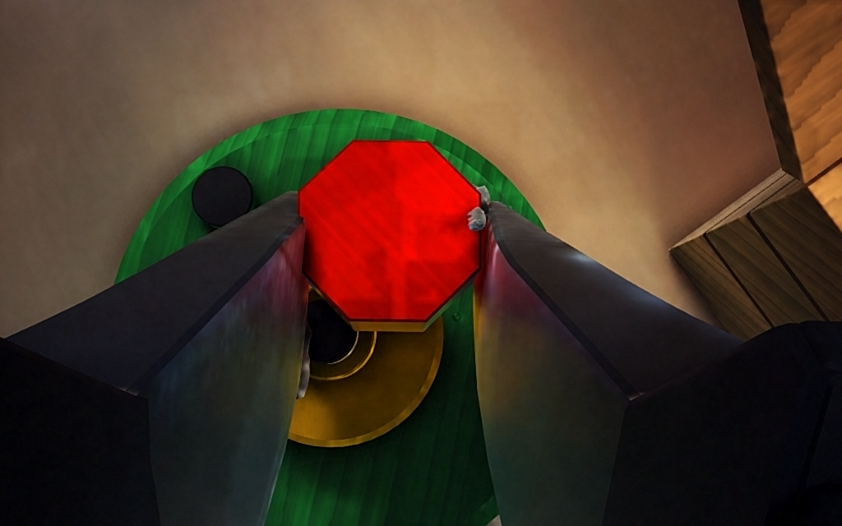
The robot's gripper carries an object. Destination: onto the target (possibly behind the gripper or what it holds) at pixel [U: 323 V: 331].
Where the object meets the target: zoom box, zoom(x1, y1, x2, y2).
zoom(220, 30, 580, 390)
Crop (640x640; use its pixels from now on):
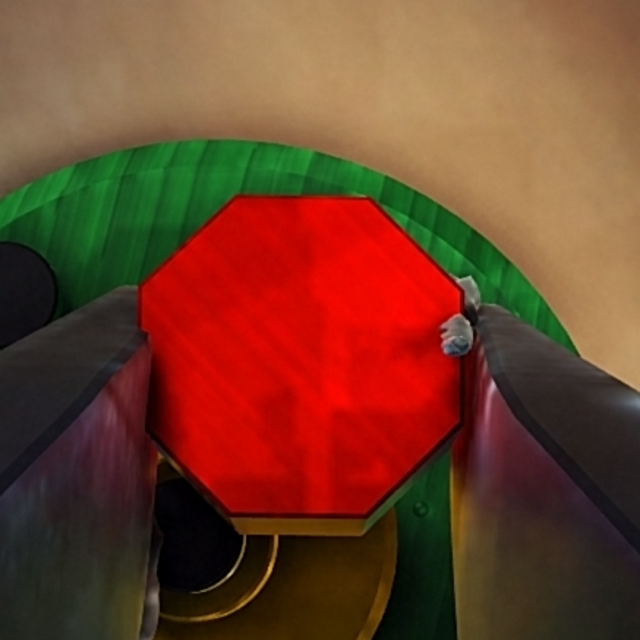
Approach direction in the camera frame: [-0.01, 0.10, 0.99]
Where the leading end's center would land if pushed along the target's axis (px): (302,392)
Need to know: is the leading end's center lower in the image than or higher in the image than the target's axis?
Higher
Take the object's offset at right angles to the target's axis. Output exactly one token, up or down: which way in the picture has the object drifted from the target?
up
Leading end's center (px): (302,391)
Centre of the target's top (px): (184,535)
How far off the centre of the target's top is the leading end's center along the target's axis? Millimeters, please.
Can't tell exactly from nearly end-on: about 0 to 4 mm. A look from the side would help.
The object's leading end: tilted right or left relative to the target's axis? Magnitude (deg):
Left, 1°
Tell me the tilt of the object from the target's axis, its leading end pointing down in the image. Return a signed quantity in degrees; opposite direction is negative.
2
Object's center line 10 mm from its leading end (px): (301,367)
